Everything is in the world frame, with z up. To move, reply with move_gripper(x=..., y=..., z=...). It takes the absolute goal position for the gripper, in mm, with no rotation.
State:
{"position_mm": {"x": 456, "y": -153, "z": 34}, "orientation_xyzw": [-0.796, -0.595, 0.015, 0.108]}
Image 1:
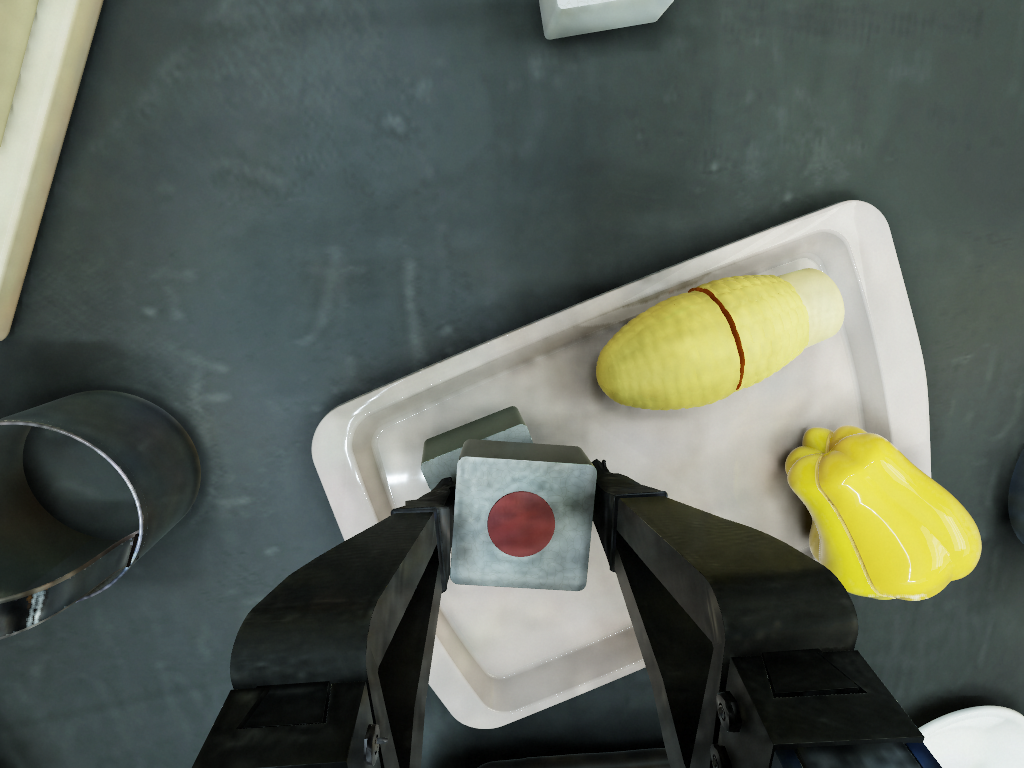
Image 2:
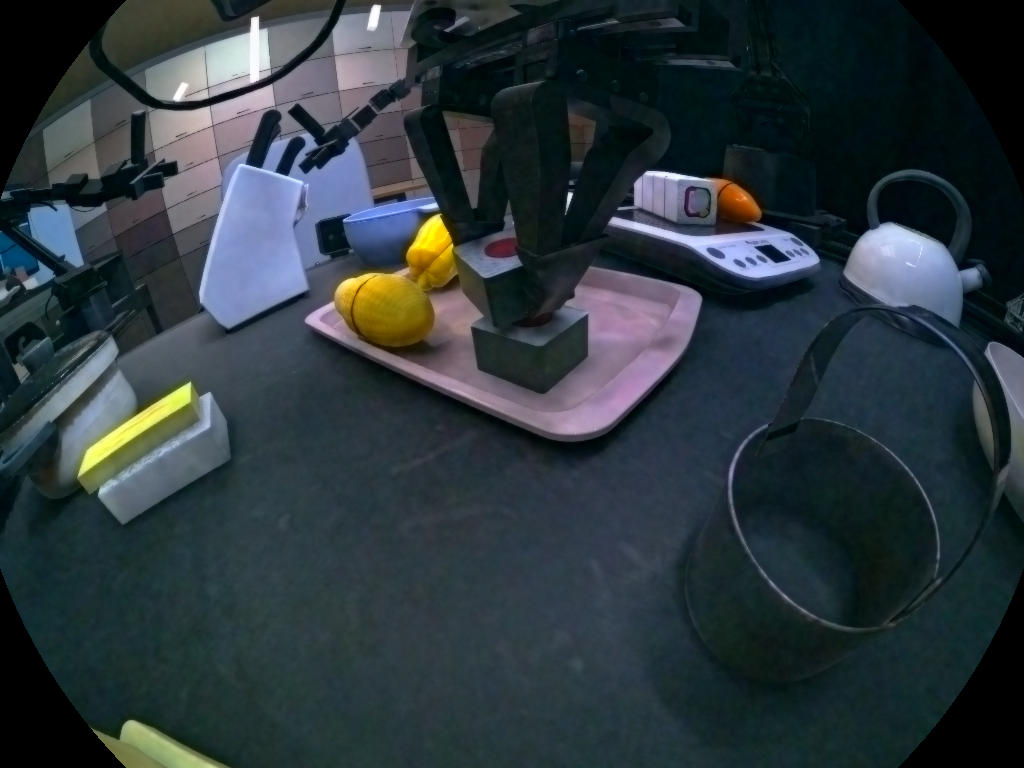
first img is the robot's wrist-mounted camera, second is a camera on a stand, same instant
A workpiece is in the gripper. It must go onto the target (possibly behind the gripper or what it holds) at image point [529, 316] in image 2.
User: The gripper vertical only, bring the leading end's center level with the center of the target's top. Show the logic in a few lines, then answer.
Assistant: Now at {"x": 456, "y": -153, "z": 34}
Move by {"x": 0, "y": 0, "z": -8}
x: 456 + 0 = 456
y: -153 + 0 = -153
z: 34 - 8 = 26
Answer: move_gripper(x=456, y=-153, z=26)
